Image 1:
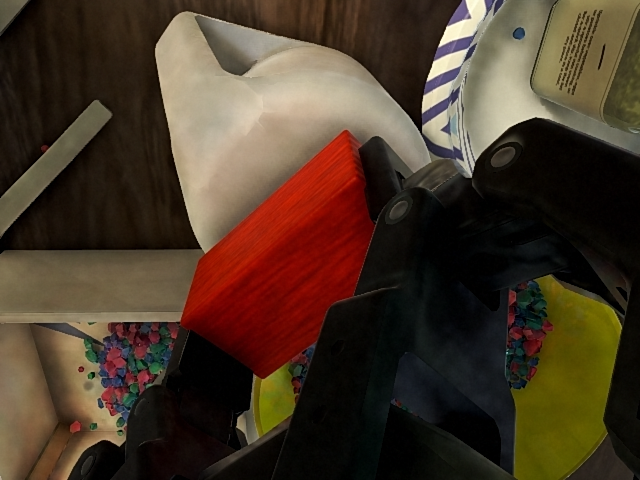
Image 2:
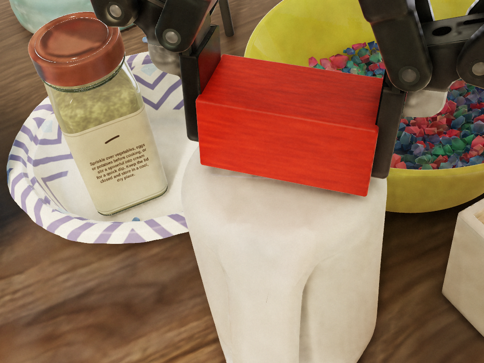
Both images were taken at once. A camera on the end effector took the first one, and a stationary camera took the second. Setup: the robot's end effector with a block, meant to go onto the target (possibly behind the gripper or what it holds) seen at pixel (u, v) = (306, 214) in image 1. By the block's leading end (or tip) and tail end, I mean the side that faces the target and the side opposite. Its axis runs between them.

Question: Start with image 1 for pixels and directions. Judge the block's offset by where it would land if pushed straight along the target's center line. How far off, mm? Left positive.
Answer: 1 mm
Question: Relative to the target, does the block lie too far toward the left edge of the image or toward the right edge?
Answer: It lies too far toward the left edge.
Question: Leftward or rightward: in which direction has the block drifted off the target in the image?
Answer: Leftward
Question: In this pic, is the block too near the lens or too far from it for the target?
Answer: Too far
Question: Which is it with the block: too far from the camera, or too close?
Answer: Too far from the camera, 3 mm.
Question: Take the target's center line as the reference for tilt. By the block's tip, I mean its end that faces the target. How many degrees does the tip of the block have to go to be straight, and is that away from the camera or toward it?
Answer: 6.6°, away from the camera
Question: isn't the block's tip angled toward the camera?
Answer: yes
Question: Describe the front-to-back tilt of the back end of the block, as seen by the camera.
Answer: Leaning away from the camera
